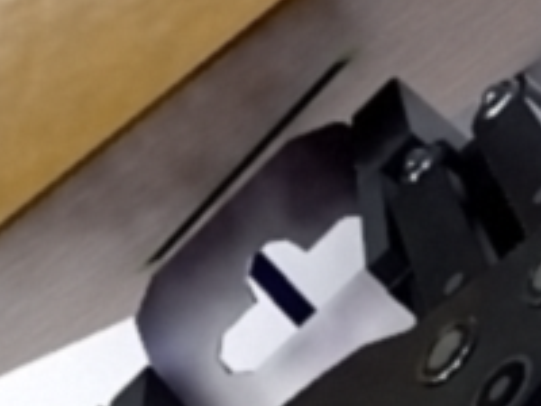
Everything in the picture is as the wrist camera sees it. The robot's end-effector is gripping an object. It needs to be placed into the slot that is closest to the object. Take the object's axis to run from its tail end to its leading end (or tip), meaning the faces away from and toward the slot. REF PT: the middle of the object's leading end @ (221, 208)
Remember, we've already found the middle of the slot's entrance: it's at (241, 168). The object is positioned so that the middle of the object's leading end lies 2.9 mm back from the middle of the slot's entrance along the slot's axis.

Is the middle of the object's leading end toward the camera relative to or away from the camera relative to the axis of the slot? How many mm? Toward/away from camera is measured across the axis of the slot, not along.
Toward, 2 mm
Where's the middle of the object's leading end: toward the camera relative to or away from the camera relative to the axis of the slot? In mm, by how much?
Toward, 2 mm
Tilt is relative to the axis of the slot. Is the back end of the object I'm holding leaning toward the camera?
No.
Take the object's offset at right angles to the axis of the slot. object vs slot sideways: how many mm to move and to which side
5 mm, right
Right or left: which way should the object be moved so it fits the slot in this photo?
right
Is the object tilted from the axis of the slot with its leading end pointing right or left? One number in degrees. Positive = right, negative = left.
-6
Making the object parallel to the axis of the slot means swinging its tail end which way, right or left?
Left
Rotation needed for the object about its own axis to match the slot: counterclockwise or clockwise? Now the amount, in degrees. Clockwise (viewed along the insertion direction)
Counterclockwise, 20°
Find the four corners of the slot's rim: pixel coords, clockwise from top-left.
(333, 63), (352, 57), (161, 258), (142, 266)
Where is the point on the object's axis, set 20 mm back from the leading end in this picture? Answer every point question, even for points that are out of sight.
(334, 337)
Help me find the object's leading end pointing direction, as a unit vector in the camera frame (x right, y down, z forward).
[-0.65, -0.72, 0.23]
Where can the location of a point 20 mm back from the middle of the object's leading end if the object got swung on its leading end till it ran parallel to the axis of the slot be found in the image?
(320, 347)
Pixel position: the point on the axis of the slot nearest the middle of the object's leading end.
(255, 187)
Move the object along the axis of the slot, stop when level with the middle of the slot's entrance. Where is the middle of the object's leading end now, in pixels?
(207, 188)
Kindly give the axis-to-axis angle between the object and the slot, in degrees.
7°
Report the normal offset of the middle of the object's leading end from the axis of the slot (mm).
5 mm
